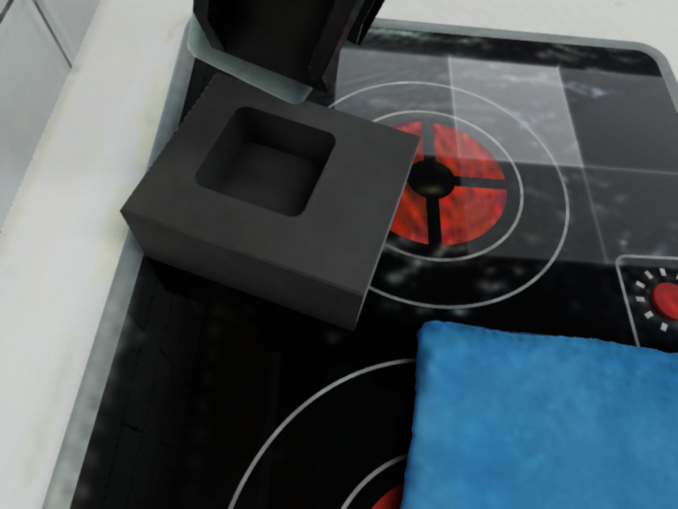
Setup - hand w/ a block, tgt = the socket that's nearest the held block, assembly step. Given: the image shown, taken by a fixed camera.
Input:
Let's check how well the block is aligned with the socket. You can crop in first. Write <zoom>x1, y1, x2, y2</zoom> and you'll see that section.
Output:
<zoom>80, 0, 410, 330</zoom>
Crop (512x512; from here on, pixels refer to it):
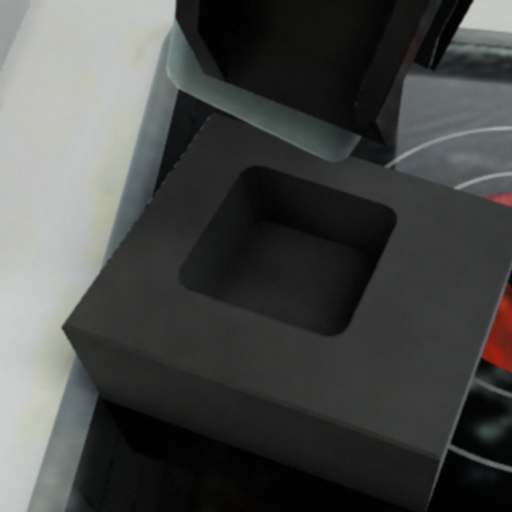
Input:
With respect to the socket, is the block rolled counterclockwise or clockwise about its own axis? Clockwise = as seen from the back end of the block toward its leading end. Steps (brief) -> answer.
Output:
Across its leading end, its midline runs from (200,54) to (365,135)
Matched to the socket, that would run from (201,53) to (364,136)
So it's rolled about 2° counterclockwise
Final answer: Counterclockwise
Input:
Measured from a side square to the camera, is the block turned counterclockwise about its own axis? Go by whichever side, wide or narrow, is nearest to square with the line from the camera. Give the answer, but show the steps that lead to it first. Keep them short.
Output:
Across its leading end, its midline runs from (200,54) to (365,135)
Square to the camera, that would run from (193,62) to (368,126)
So it's rolled about 13° clockwise
Final answer: No
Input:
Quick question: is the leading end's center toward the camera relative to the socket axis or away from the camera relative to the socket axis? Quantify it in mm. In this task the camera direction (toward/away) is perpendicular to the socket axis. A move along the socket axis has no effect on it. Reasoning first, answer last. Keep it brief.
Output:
Leading end at (283,95), socket at (291,245)
Gap along the axis ≈ 31.5 mm
Pushed straight in, it lands at (295,247)
Its miss has a component of 1.9 px toward the camera
Scale that way ≈ 4.6 px/mm
Offset = 1.9 / 4.6 = 0.4 mm
Final answer: Toward, 0.4 mm
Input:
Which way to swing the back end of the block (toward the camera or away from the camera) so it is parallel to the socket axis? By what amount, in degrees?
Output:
Toward, 12°
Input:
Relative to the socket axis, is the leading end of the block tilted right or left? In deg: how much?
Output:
Left, 18°
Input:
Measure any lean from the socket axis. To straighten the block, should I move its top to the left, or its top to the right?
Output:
Top to the left
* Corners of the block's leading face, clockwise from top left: (158,86), (235,27), (387,102), (339,173)
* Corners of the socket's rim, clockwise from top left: (248,161), (402,210), (340,341), (170,283)
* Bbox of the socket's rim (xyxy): [170, 161, 402, 341]
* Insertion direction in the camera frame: [-0.07, 0.48, 0.87]
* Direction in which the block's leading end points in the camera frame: [-0.36, 0.64, 0.68]
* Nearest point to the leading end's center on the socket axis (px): (278,93)
